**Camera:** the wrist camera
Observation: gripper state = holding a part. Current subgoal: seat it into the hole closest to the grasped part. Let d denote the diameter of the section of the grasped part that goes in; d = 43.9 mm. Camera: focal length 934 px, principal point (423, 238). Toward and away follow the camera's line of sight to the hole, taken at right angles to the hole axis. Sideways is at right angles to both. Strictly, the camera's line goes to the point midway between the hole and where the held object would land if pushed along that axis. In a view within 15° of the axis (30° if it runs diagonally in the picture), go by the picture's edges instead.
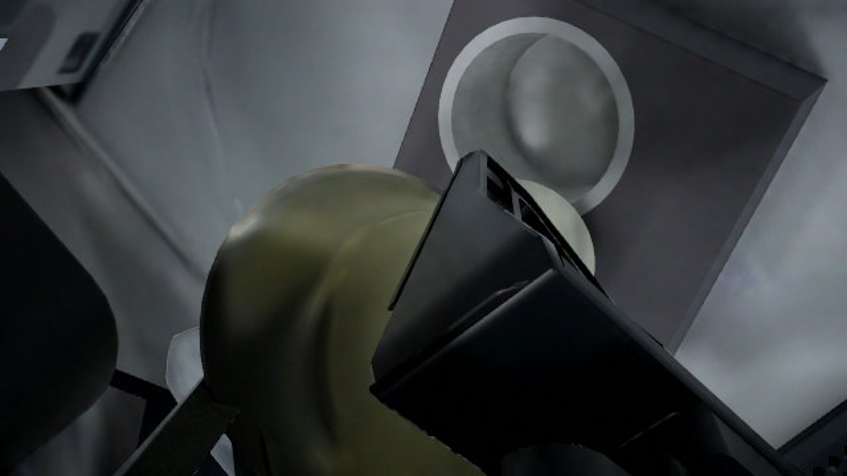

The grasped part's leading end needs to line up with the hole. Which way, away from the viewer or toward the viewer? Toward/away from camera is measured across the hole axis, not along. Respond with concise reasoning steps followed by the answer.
Leading end at (512, 261), hole at (531, 123)
Gap along the axis ≈ 11.9 mm
Pushed straight in, it lands at (528, 250)
Its miss has a component of 58.5 px away from the viewer
Scale that way ≈ 3.38 px/mm
Offset = 58.5 / 3.38 = 17.3 mm
Final answer: toward
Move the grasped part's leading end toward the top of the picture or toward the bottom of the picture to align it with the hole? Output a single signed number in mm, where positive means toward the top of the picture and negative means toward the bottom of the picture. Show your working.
Leading end at (512, 261), hole at (531, 123)
Gap along the axis ≈ 11.9 mm
Pushed straight in, it lands at (528, 250)
Its miss has a component of 112.5 px toward the bottom of the picture
Scale that way ≈ 3.67 px/mm
Offset = 112.5 / 3.67 = 30.7 mm
Final answer: 30.7
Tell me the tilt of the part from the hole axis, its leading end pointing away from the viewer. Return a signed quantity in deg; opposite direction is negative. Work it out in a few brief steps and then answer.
If it were straight, the part would be seen about 27° from end-on
It's seen about 17° from end-on
Its tail end leans 27 - 17 = 10° toward the viewer, so its leading end points away from the viewer
Final answer: 10
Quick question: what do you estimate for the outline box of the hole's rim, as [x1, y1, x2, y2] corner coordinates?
[451, 32, 618, 210]
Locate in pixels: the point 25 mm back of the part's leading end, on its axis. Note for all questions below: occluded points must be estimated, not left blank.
(485, 277)
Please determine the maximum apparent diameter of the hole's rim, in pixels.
179 px
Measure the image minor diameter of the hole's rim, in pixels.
166 px
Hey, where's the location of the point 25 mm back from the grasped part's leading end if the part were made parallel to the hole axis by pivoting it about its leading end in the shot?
(472, 286)
